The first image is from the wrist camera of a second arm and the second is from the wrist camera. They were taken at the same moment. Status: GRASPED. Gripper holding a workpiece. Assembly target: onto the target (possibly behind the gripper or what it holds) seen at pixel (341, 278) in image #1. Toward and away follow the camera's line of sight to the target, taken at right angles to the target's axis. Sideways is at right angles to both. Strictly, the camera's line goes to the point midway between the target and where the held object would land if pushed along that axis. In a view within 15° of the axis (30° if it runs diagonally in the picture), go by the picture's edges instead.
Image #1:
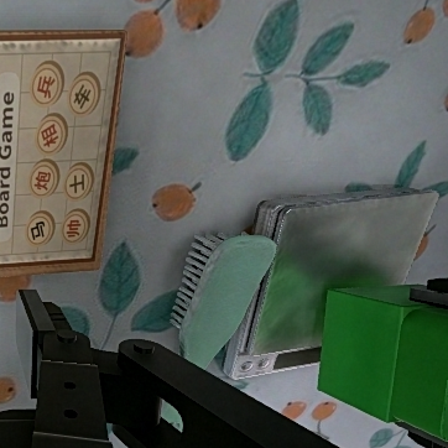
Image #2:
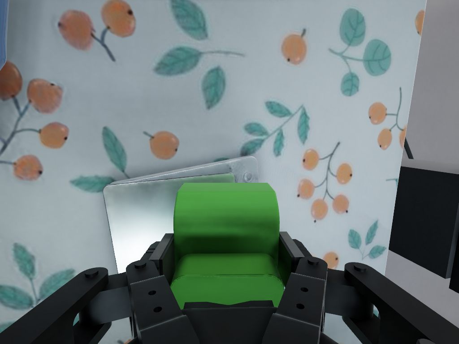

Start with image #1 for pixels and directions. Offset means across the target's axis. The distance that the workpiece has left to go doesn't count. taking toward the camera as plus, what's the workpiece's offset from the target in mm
-28.2 mm
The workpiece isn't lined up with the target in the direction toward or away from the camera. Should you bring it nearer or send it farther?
Nearer
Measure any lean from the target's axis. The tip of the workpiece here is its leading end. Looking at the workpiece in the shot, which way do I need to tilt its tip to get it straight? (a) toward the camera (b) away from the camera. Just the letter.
a
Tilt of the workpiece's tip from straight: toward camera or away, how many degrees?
Away, 7°
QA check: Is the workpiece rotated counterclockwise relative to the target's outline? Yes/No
No
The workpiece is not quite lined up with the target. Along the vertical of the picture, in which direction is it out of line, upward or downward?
Downward
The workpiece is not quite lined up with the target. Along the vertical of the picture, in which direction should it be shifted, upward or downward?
Upward
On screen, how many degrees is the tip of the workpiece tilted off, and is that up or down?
13°, down
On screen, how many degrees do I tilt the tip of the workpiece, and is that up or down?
13°, up
